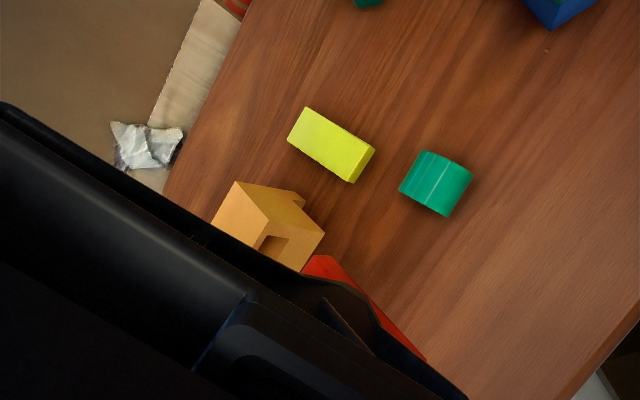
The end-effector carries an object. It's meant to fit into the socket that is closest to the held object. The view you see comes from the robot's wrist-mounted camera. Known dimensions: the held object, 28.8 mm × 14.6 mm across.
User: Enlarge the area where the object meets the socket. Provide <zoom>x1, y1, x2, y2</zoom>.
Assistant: <zoom>180, 140, 380, 340</zoom>
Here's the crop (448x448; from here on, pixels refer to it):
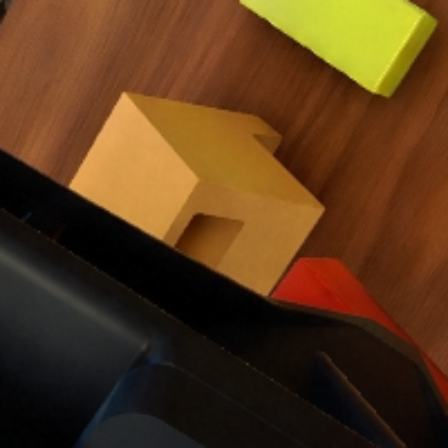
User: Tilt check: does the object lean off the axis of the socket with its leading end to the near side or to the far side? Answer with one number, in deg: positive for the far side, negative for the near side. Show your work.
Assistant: If it were straight, the object would be seen about 59° from end-on
It's seen about 65° from end-on
Its rear end leans 65 - 59 = 6° to the far side, so its leading end points to the near side
=> -6
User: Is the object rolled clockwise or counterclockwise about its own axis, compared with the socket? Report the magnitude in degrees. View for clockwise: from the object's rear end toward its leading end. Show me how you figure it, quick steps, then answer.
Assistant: Across its leading end, its midline runs from [246, 353] to [319, 255]
Matched to the socket, that would run from [245, 353] to [319, 255]
So it's rolled about 1° counterclockwise
=> 1° counterclockwise
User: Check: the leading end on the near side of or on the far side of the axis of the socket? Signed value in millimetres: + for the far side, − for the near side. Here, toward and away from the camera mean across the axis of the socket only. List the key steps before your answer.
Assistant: Leading end at [281, 305], socket at [189, 268]
Gap along the axis ≈ 30.3 mm
Pushed straight in, it lands at [212, 221]
Its miss has a component of 21.8 px to the near side
Scale that way ≈ 2.53 px/mm
Offset = 21.8 / 2.53 = 8.6 mm
=> -8.6
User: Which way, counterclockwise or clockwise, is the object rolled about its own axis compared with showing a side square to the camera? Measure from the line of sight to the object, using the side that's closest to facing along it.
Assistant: Counterclockwise
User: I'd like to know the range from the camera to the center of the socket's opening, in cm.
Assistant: 17.9 cm
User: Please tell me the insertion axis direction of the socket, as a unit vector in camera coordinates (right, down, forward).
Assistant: [-0.58, -0.52, 0.63]
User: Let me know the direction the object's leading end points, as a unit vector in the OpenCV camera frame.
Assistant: [-0.60, -0.58, 0.55]
